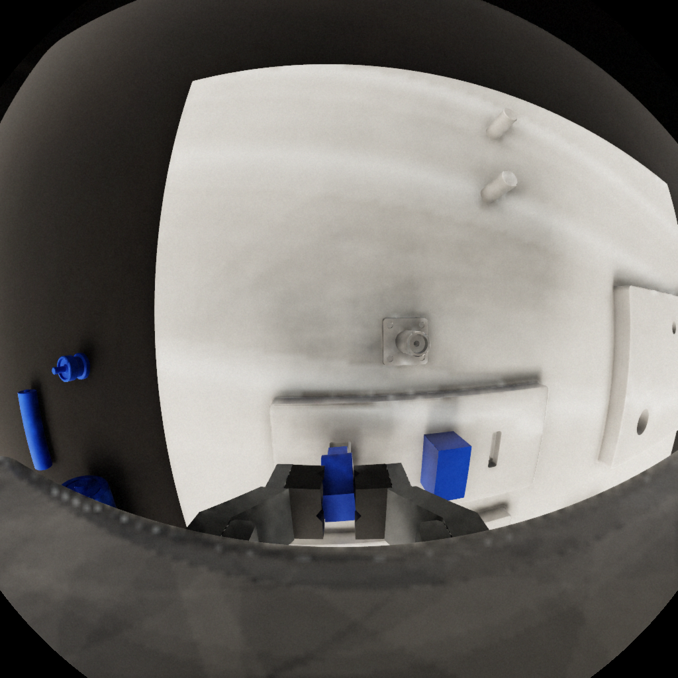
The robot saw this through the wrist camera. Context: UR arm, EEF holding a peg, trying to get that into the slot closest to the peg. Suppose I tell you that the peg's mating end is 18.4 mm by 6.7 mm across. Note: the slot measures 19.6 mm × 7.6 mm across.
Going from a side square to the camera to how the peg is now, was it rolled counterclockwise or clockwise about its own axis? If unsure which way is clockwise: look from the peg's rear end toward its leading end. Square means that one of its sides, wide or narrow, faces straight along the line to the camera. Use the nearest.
Counterclockwise

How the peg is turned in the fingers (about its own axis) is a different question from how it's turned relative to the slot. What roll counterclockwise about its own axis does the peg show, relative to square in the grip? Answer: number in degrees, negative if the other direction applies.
5

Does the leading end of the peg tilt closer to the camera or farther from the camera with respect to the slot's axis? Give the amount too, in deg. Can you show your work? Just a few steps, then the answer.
Leading end at [340, 469]
20 mm back along its center line: [339, 498]
If it were straight, that would be at [344, 499]
The difference has a component of 1.3 px closer to the camera
At about 2.64 px/mm, that's 1.3 / 2.64 = 0.5 mm
Its rear end leans asin(0.5 / 20) = 1° that way, so its leading end points farther from the camera
Final answer: Farther, 1°

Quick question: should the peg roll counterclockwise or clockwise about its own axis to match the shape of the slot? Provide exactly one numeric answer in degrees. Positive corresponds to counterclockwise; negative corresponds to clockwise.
-5

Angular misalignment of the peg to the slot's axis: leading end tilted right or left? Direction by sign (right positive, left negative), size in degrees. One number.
4

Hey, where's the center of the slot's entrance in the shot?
[340, 465]

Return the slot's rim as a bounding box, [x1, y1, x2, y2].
[329, 441, 351, 487]

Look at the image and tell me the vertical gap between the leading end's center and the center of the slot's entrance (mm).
2.9 mm

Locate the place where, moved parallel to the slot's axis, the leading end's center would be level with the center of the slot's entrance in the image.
[340, 466]
